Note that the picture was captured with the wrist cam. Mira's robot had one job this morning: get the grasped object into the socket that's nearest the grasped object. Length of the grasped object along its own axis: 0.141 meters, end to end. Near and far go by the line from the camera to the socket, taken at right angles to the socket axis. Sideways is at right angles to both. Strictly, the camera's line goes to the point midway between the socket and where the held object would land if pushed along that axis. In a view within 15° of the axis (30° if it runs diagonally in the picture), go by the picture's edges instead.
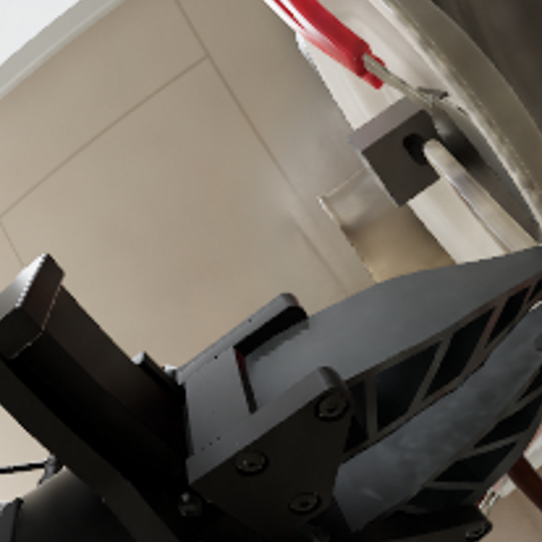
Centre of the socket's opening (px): (418, 149)
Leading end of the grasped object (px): (435, 153)
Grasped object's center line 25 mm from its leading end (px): (455, 177)
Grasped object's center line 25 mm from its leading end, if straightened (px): (459, 167)
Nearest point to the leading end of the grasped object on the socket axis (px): (433, 158)
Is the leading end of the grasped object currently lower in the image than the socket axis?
No
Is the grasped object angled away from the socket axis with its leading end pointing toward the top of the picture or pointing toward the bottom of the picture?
Up
